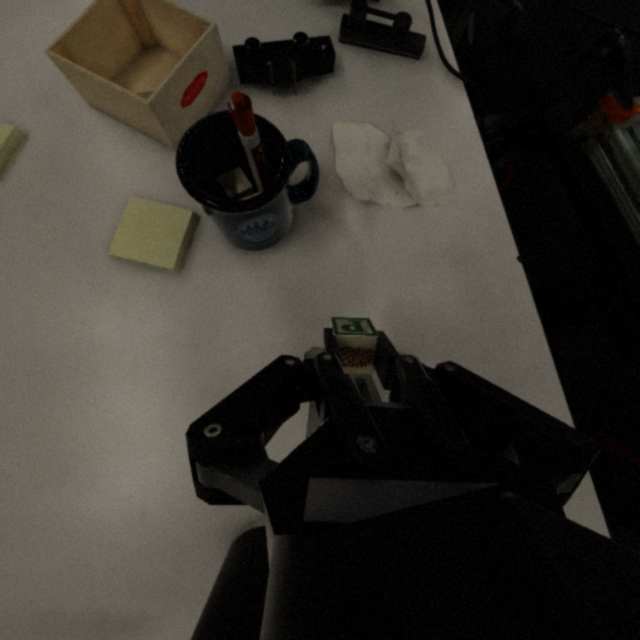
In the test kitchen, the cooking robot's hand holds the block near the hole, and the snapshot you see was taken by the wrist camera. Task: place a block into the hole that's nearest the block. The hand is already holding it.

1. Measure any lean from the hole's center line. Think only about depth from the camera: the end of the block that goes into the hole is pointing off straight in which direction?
Away from the camera
